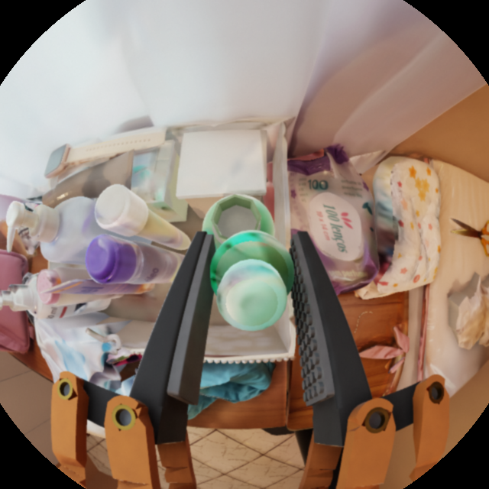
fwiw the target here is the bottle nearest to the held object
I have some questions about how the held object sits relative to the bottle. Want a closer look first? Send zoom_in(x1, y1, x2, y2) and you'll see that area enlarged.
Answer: zoom_in(100, 90, 360, 350)
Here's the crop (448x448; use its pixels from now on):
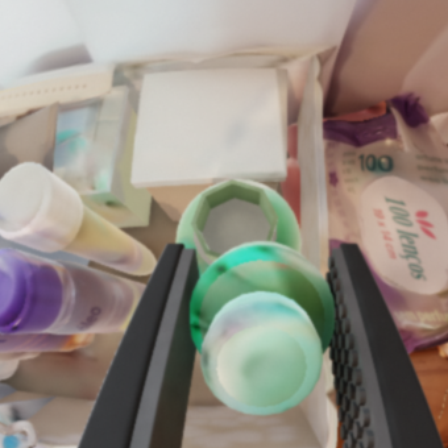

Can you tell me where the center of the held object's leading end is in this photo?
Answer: (262, 303)

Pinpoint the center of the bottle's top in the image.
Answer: (234, 220)

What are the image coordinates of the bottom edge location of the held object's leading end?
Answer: (262, 361)

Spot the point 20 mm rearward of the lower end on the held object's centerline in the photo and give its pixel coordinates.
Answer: (262, 325)

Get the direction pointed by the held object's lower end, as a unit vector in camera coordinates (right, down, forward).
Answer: [0.04, -0.13, 0.99]

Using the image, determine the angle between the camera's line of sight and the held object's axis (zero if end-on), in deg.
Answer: 13.6

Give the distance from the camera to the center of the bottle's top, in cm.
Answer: 11.1 cm

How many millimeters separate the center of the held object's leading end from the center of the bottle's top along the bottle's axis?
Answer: 14.1 mm

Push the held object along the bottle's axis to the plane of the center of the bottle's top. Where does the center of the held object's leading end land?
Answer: (261, 305)

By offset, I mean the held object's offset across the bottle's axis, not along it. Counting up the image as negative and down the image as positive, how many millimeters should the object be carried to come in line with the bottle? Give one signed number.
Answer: -27.0 mm

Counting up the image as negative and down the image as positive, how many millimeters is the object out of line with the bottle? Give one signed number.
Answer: +27.0 mm

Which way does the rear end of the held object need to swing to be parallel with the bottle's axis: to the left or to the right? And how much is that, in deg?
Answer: 1.5 deg right

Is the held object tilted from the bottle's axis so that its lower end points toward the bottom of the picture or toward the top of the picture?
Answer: up

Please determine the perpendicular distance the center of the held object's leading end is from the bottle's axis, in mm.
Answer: 28.2
